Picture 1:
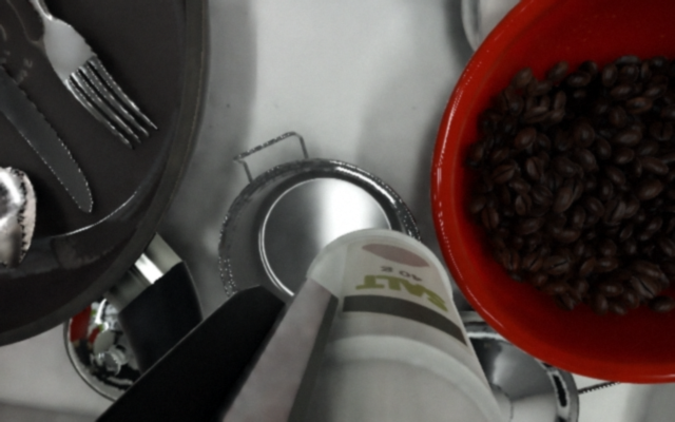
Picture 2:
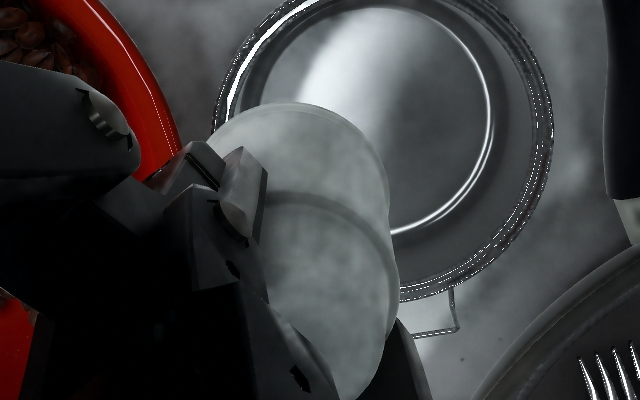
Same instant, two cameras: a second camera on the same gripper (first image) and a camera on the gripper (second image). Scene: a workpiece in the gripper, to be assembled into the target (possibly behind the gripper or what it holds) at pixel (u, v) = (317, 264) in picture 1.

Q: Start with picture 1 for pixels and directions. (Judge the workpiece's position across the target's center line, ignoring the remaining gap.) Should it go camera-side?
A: No.
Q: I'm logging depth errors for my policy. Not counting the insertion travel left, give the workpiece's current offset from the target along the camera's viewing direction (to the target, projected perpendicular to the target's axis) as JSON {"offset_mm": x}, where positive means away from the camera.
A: {"offset_mm": -11.2}
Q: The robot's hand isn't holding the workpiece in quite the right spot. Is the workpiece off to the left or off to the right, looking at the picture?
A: It's off to the right.
